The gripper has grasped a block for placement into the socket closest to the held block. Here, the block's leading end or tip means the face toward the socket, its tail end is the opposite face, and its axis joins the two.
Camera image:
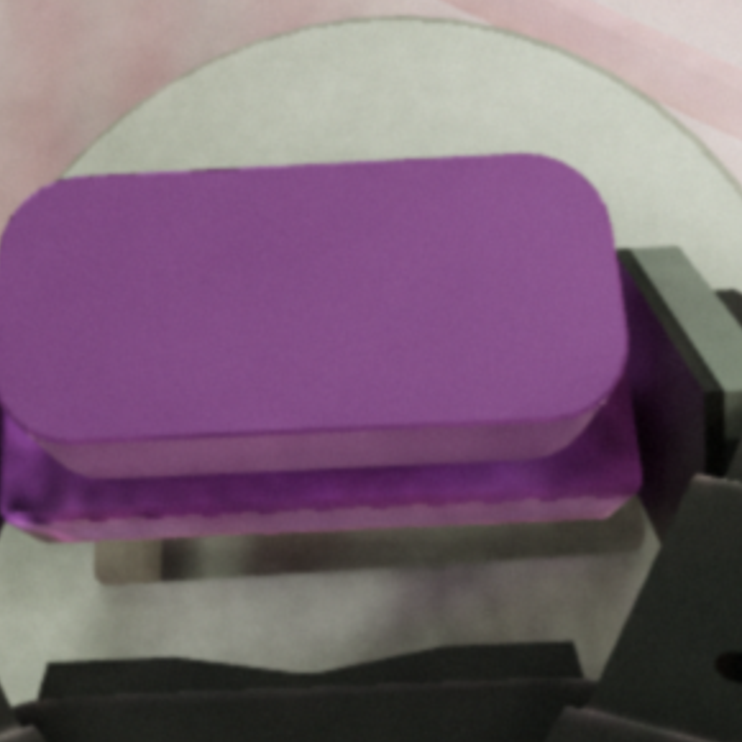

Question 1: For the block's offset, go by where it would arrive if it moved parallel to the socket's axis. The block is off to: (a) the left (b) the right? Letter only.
a

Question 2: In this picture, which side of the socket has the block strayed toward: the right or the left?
It has strayed toward the left.

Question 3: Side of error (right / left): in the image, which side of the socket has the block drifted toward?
Left

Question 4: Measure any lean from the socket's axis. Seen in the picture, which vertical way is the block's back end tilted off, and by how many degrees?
Down, 2°

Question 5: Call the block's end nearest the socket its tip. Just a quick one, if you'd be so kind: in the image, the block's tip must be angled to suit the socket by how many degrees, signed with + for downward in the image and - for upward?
+2°

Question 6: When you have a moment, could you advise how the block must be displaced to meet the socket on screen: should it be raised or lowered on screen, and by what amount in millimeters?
Lowered, 1.9 mm

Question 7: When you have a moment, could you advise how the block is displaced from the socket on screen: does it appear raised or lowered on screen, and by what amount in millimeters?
Raised, 1.9 mm

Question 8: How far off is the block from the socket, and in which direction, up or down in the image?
1.9 mm up

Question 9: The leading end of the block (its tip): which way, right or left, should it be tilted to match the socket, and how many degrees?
Right, 14°
